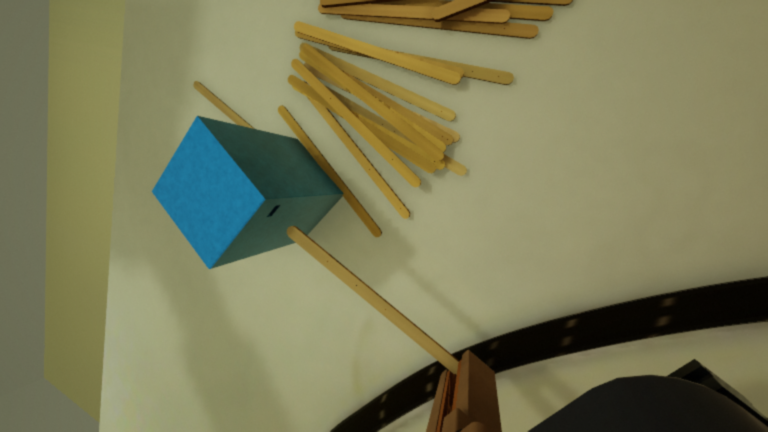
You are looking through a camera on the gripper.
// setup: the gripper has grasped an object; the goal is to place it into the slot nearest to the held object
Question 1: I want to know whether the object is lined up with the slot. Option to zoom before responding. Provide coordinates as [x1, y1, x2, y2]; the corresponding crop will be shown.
[250, 200, 350, 300]
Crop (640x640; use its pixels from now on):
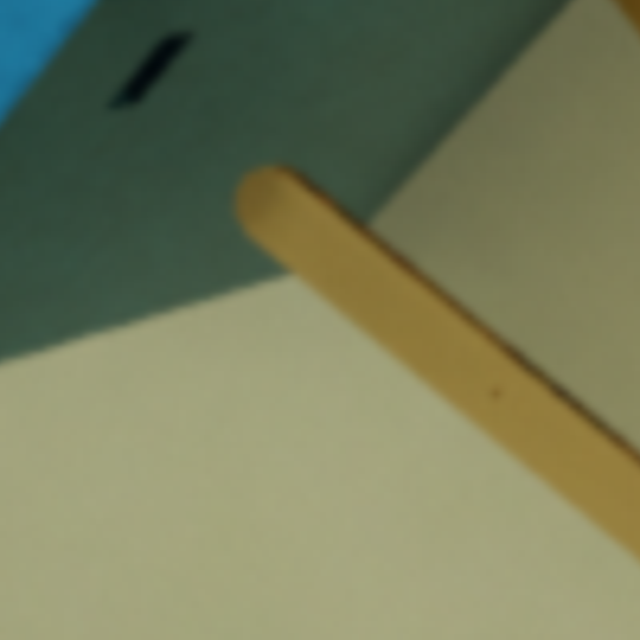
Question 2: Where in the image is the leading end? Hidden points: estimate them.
[245, 180]
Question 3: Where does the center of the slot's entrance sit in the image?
[150, 71]
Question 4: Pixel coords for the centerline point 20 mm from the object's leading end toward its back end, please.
[458, 356]
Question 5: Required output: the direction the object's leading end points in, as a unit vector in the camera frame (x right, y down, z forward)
[-0.78, -0.62, 0.10]
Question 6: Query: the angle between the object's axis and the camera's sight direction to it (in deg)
72°
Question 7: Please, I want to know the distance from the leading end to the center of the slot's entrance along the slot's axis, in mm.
9 mm
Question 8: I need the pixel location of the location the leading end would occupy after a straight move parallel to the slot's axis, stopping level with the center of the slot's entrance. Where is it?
[168, 86]
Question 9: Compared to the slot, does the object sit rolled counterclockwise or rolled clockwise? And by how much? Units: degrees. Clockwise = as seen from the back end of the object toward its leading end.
Unclear from this view: probably between 17° clockwise and 19° counterclockwise. A closer look or another angle would help.
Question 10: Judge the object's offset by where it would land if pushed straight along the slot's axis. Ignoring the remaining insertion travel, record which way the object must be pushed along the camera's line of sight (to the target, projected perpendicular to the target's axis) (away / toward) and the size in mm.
Toward, 4 mm
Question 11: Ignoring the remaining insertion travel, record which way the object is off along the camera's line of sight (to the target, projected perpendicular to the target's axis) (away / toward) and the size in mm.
Away, 4 mm
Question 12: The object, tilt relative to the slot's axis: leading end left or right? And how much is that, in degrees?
Left, 10°
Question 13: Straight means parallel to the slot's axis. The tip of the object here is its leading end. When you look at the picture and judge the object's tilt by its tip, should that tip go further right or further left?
The tip should go further right.
